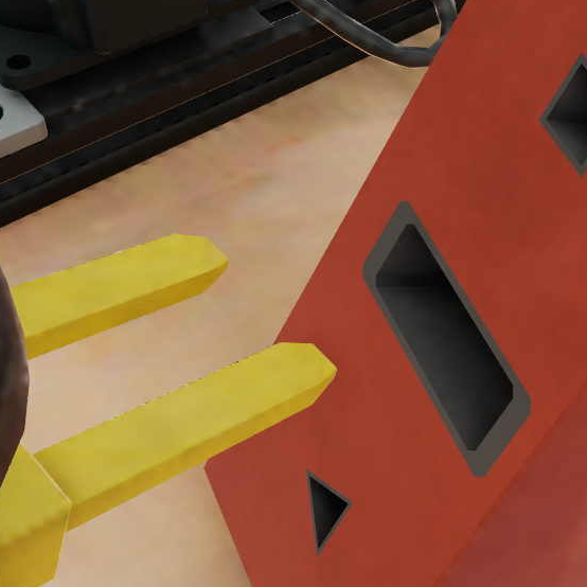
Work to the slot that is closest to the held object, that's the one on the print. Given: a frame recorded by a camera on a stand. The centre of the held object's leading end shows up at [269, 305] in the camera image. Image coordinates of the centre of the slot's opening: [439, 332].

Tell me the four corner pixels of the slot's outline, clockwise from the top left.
[410, 218], [517, 392], [471, 456], [372, 281]

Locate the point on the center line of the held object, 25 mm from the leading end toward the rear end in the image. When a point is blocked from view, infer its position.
[60, 391]

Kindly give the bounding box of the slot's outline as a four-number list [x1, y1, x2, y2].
[372, 218, 517, 456]

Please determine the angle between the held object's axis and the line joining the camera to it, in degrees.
56°

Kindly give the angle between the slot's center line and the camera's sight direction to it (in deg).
52°

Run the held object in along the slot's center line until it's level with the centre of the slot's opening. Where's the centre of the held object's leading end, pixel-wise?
[458, 300]

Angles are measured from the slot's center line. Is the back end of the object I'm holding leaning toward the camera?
Yes.

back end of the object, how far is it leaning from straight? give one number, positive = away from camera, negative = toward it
-6°

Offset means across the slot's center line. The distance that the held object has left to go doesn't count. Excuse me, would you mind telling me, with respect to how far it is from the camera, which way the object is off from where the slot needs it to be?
Too near the camera

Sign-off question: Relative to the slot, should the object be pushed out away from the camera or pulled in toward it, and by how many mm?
Out away from the camera, 4 mm

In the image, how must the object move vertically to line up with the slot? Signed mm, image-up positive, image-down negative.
-4 mm

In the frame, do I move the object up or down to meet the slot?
down

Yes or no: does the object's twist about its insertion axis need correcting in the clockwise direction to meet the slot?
Yes

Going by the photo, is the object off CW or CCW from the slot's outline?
It's off 3° CCW.

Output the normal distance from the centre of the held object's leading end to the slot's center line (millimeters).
6 mm
